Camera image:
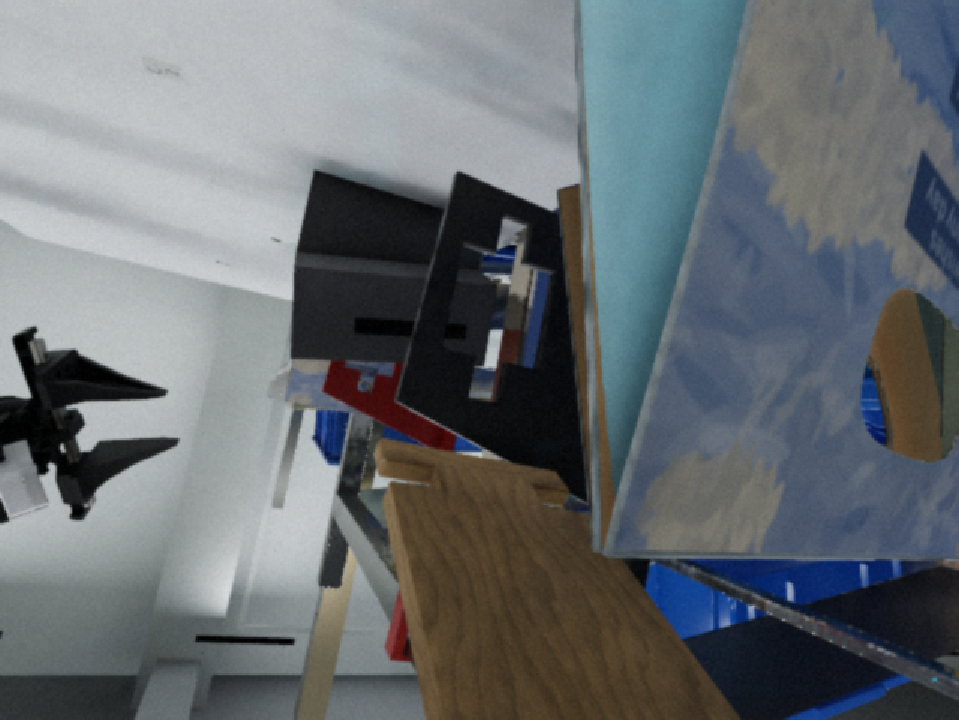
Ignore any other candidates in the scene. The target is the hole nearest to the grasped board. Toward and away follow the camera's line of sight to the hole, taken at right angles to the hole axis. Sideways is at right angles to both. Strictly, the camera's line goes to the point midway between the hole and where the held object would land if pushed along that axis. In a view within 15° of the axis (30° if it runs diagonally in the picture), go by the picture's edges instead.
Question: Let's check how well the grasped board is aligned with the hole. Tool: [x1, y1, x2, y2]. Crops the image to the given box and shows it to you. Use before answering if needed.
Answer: [140, 160, 680, 700]
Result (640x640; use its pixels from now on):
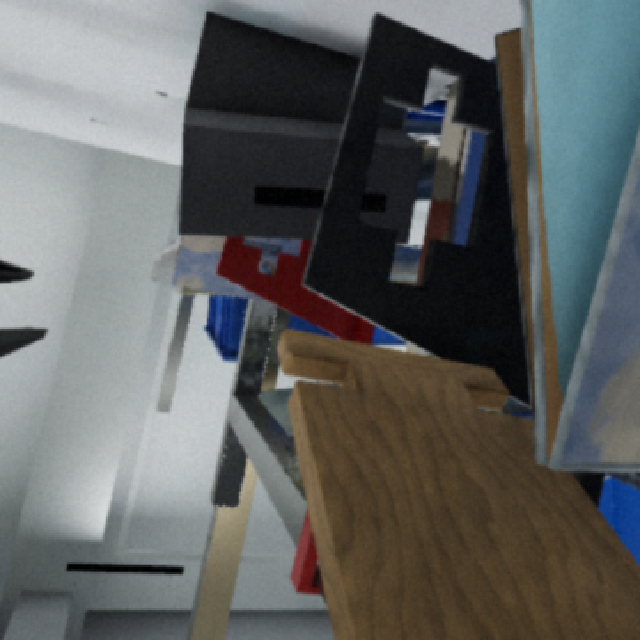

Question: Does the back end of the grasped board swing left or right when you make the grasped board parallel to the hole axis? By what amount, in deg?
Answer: 0 degrees

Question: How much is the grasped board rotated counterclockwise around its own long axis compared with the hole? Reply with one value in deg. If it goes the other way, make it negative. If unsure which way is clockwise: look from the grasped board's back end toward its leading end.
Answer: -12

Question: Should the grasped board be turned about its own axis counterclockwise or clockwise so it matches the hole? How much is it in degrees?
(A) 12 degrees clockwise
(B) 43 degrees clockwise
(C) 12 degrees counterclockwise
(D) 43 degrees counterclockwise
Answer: C

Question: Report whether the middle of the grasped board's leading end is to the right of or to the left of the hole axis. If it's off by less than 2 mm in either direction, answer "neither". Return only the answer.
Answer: Left

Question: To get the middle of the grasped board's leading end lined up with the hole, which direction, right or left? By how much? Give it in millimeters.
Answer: 4.0 mm right

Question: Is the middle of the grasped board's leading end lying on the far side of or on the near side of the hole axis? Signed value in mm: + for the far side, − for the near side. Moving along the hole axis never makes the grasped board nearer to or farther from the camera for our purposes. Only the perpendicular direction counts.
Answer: -9.2

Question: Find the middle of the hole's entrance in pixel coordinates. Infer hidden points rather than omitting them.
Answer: [322, 199]

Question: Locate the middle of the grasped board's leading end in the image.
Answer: [391, 359]

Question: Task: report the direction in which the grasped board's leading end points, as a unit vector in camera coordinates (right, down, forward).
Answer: [-0.28, -0.36, 0.89]

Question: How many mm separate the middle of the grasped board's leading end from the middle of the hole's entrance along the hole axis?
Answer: Hard to tell at this size: about 140 to 176 mm. A closer look would help.

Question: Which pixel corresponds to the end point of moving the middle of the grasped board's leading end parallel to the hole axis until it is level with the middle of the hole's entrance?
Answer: [308, 188]

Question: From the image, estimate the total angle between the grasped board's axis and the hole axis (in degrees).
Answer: 0
